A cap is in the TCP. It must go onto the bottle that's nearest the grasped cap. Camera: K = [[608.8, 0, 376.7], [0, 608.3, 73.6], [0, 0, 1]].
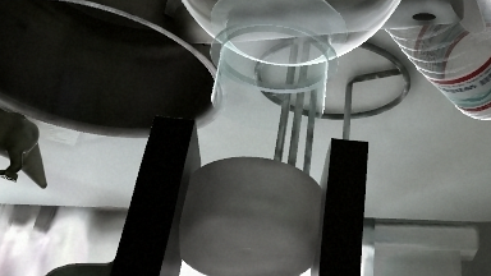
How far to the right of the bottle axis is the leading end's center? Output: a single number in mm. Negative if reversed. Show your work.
Leading end at (255, 200), bottle at (274, 63)
Gap along the axis ≈ 32.1 mm
Pushed straight on, it lands at (275, 63)
Its miss has a component of 0.5 px to the right
Scale that way ≈ 4.53 px/mm
Offset = 0.5 / 4.53 = 0.1 mm
=> 0.1
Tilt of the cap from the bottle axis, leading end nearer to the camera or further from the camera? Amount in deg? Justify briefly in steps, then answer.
If it were straight, the cap would be seen about 71° from end-on
It's seen about 56° from end-on
Its rear end leans 71 - 56 = 15° nearer to the camera, so its leading end points further from the camera
=> further, 15 deg
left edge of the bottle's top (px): (209, 53)
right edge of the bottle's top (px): (337, 71)
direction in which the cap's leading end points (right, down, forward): [-0.01, -0.69, 0.72]
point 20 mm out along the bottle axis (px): (262, 144)
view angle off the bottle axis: 58 deg
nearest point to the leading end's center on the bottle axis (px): (254, 200)
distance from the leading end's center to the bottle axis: 0.1 mm
